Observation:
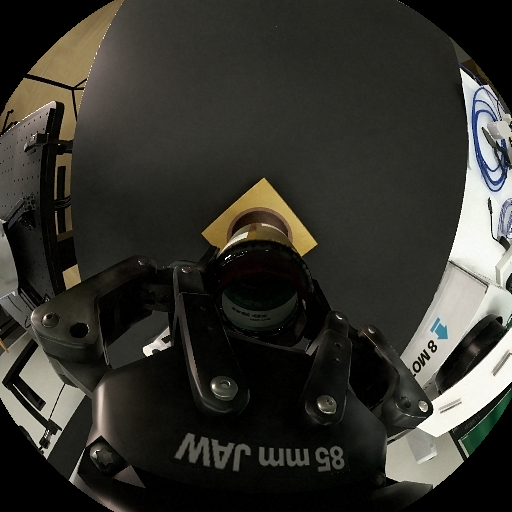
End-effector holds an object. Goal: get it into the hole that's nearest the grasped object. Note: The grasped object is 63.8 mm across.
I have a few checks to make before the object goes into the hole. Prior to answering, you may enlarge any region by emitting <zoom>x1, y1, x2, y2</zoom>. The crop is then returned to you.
<zoom>130, 160, 350, 380</zoom>
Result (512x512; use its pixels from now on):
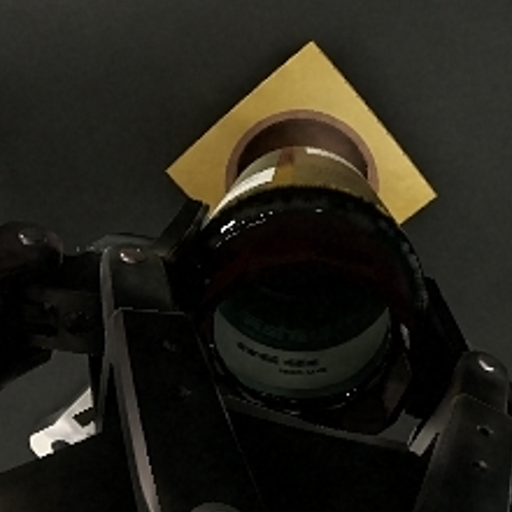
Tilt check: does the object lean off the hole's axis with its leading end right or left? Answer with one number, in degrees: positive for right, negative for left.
-1.4
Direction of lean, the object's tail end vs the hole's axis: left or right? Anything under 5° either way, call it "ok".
ok
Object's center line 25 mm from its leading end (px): (301, 237)
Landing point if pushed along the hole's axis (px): (303, 198)
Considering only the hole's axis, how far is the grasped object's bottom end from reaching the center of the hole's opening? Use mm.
Unclear at this size: roughly 23 to 47 mm. A closer look would settle it.
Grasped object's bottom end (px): (301, 220)
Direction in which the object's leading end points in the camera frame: [0.02, -0.27, 0.96]
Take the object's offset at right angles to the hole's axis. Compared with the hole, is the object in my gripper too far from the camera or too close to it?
It's too far from the camera.
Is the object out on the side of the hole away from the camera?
Yes
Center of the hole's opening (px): (301, 187)
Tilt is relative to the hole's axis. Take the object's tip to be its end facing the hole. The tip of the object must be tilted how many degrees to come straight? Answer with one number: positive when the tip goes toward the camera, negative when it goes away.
+4.0°
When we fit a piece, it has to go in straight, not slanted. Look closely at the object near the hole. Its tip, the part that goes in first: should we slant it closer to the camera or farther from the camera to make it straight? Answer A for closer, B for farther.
A
